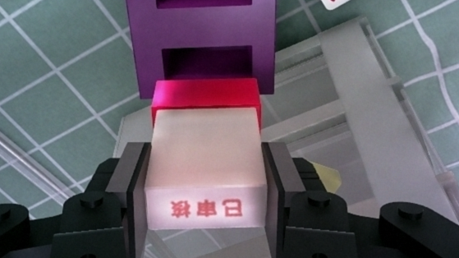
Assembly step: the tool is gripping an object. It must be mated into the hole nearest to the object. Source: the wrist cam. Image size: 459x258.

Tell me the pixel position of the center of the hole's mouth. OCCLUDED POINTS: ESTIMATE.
(207, 66)

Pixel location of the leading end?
(207, 99)

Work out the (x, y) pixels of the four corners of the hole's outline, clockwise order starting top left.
(161, 48), (252, 45), (252, 83), (165, 86)

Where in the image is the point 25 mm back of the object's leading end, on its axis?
(206, 133)

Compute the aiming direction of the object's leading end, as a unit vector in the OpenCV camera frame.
[-0.01, -0.45, 0.89]

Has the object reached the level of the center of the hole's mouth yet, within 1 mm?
No

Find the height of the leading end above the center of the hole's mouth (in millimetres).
35.8

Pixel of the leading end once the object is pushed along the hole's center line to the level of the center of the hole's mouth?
(207, 52)

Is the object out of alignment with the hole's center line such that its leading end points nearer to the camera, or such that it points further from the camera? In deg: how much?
7° further

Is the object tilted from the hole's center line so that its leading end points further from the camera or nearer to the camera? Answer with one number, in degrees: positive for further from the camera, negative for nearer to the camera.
+7

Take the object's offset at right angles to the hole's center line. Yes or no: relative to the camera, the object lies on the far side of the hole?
No

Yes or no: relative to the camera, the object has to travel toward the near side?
No

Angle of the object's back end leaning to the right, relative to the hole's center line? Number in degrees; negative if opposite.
0

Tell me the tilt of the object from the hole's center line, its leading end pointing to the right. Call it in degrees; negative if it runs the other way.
0

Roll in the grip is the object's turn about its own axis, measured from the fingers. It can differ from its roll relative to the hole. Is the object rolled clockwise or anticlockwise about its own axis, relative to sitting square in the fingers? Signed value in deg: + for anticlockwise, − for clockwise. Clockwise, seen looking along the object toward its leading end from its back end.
+2

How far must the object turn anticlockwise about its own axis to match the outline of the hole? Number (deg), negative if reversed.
+1

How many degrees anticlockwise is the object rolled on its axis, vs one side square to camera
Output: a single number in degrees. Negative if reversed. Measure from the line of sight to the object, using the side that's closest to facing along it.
+2
